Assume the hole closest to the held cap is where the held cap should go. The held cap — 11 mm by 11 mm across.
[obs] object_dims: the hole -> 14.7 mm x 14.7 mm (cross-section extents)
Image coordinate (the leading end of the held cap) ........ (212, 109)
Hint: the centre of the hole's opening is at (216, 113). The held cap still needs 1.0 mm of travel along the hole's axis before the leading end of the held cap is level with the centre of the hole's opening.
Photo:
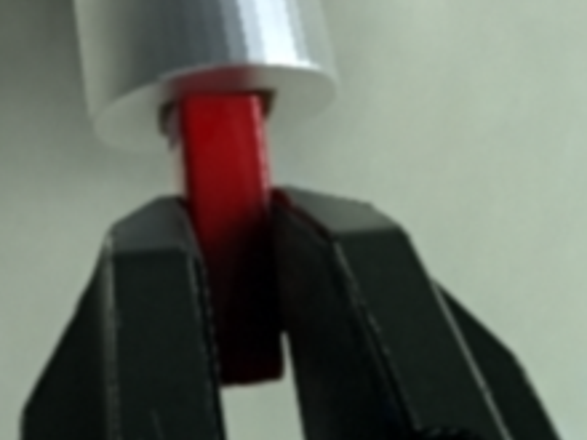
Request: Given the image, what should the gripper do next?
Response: Tilt the held cap's tail end 4° right, pivoting on its leading end. Twist it 10° counterclockwise, as seen from its tail end. Move the held cap 5 mm away from the camera. Then guide it straight in.
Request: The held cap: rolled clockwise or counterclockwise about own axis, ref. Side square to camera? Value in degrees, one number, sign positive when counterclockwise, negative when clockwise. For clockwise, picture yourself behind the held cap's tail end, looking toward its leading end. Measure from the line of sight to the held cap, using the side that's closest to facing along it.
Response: -14
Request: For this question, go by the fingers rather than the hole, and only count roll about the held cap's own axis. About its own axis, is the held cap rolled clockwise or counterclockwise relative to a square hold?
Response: clockwise
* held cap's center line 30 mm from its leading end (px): (235, 344)
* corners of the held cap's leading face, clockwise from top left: (177, 95), (264, 93), (243, 122), (163, 124)
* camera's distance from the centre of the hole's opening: 12.1 cm
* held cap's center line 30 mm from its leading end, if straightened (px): (250, 343)
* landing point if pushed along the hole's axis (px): (210, 102)
